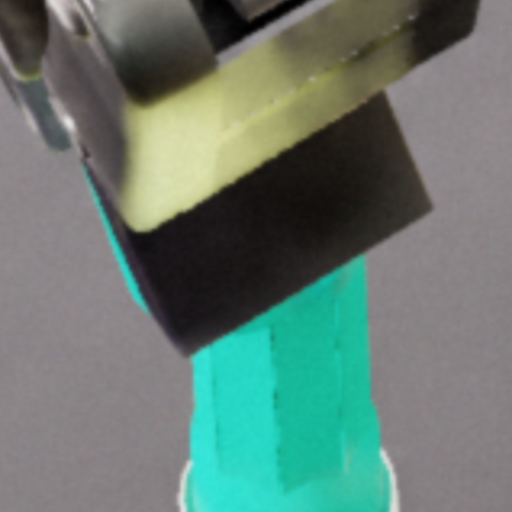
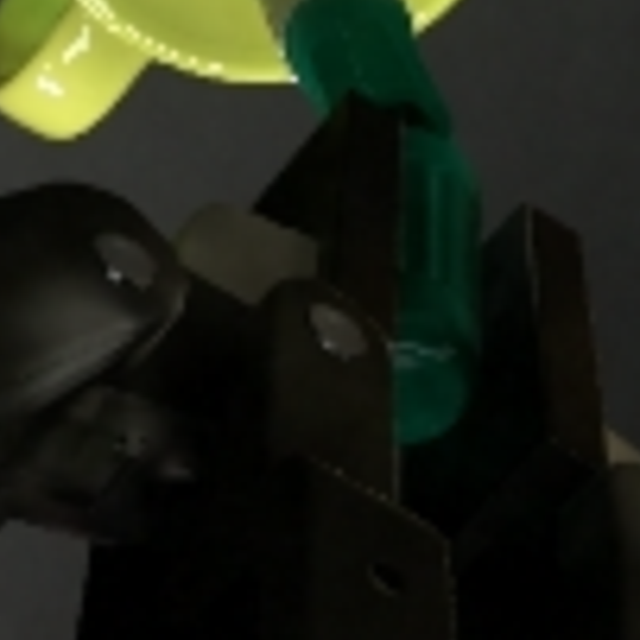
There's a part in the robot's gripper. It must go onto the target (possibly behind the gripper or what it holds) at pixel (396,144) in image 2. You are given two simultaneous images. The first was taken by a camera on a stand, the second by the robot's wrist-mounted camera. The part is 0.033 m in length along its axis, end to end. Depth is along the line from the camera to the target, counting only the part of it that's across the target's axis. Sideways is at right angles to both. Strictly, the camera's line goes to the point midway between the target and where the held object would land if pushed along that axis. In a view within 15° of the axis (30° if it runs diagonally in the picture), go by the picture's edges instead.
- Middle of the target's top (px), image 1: (274, 249)
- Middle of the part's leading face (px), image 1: (239, 242)
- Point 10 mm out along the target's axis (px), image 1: (270, 168)
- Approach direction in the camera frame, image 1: [0.05, 0.63, 0.78]
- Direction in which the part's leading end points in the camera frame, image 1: [0.26, 0.61, 0.75]
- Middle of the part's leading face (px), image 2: (397, 195)
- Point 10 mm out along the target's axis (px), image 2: (414, 184)
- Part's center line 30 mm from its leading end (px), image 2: (398, 371)
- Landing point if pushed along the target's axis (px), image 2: (388, 175)
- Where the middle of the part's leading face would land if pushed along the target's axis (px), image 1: (241, 281)

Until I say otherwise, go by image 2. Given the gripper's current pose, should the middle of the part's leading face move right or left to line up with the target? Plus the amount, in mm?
Right, 2.1 mm

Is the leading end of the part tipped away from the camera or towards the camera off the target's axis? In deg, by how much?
Towards, 2°

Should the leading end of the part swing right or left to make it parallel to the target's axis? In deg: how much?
Left, 12°

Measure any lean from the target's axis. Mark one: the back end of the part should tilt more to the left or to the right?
right

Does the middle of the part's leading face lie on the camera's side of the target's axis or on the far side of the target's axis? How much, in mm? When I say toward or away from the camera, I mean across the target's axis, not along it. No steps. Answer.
Far side, 3.1 mm

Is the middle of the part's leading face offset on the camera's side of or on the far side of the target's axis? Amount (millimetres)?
Far side, 3.1 mm

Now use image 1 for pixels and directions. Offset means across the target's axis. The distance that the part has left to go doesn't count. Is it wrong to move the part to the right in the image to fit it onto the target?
No

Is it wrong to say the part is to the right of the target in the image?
Yes
